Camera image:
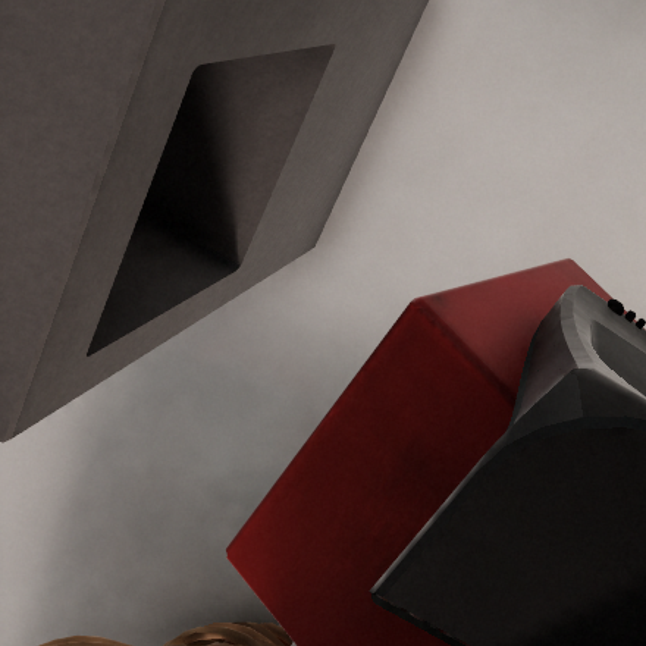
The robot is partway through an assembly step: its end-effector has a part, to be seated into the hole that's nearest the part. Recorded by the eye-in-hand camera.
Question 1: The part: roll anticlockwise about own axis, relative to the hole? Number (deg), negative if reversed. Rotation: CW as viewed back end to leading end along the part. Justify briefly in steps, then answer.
Across its leading end, its midline runs from (325, 497) to (503, 271)
Matched to the hole, that would run from (326, 497) to (503, 271)
So it's rolled about 0°
Final answer: 0
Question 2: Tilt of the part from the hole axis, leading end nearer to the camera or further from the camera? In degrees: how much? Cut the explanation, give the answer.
10 degrees further
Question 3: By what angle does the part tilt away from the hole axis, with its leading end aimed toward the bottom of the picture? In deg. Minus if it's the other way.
-15
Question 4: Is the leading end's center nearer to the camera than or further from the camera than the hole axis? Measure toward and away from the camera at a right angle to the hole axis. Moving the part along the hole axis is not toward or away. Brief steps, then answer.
Leading end at (408, 391), hole at (221, 187)
Gap along the axis ≈ 47.1 mm
Pushed straight in, it lands at (147, 235)
Its miss has a component of 37.8 px nearer to the camera
Scale that way ≈ 2.25 px/mm
Offset = 37.8 / 2.25 = 16.8 mm
Final answer: Nearer
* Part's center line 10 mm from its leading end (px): (453, 439)
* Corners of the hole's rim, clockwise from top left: (194, 65), (336, 43), (239, 269), (84, 358)
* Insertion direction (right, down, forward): [-0.86, -0.50, 0.08]
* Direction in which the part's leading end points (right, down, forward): [-0.69, -0.68, 0.27]
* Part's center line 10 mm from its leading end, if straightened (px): (465, 426)
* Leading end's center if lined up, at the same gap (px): (456, 326)
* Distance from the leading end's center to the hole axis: 21.2 mm
